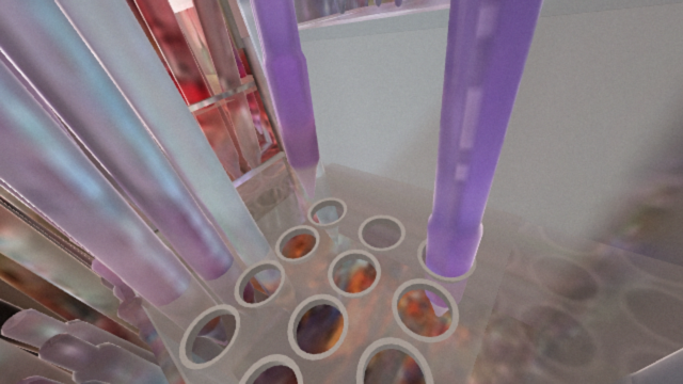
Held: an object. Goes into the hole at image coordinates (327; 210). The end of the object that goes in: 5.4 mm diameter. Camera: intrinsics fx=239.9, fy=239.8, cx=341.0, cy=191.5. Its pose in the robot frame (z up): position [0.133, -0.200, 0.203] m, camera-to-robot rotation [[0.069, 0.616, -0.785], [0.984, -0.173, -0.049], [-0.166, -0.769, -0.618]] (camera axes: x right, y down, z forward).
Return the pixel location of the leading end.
(312, 199)
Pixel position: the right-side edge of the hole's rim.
(343, 205)
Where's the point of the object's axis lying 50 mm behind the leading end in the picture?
(278, 34)
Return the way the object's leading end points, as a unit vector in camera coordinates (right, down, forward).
[0.10, 0.83, 0.55]
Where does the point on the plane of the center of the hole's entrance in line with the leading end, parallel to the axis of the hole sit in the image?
(312, 200)
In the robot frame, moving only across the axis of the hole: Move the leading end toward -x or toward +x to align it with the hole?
+x
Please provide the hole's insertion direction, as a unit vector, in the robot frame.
[0.00, 0.00, -1.00]
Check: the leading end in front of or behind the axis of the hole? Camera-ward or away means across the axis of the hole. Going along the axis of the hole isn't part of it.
behind
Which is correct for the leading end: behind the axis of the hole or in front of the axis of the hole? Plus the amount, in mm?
behind, 7.6 mm
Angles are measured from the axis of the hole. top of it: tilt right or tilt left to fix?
left
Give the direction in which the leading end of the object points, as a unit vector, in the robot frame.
[0.08, -0.08, -0.99]
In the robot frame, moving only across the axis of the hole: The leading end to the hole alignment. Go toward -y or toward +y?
+y
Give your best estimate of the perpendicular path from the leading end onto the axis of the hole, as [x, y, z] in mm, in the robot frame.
[6.7, 5.2, 0.0]
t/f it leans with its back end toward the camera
false
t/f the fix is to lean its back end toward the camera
true
